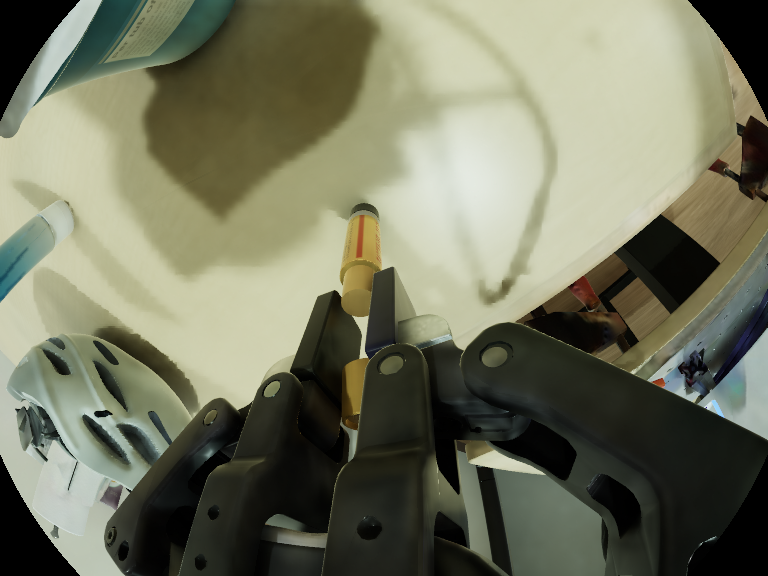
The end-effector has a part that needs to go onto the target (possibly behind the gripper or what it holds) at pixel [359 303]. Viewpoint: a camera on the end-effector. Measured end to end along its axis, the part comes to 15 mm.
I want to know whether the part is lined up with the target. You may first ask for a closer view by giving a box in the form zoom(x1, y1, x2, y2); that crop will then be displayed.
zoom(250, 250, 420, 420)
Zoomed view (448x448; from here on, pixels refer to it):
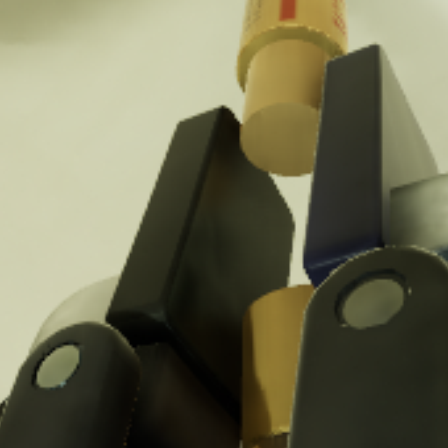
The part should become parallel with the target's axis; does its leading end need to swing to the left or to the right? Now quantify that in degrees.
Right, 2 degrees
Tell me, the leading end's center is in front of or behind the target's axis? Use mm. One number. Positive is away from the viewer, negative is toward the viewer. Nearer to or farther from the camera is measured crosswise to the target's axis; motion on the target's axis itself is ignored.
8
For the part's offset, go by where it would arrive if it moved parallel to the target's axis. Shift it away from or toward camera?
Toward
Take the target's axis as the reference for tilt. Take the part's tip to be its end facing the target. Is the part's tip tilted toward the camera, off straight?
Yes.
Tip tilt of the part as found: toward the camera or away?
As found, the tip is tilted 5° toward the camera.
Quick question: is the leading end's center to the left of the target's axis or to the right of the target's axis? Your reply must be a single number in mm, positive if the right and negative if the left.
3
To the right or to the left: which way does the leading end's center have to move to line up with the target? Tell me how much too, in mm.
Left, 3 mm
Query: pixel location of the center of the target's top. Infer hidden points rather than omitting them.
[289, 141]
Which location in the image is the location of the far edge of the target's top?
[289, 177]
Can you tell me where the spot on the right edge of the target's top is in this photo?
[339, 142]
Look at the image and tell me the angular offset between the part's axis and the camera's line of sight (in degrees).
59 degrees
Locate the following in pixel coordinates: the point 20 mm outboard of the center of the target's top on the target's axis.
[284, 276]
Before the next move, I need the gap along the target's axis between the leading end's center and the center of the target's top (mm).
20 mm
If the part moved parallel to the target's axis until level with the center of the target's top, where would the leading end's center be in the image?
[314, 189]
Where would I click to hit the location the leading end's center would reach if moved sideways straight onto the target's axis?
[284, 273]
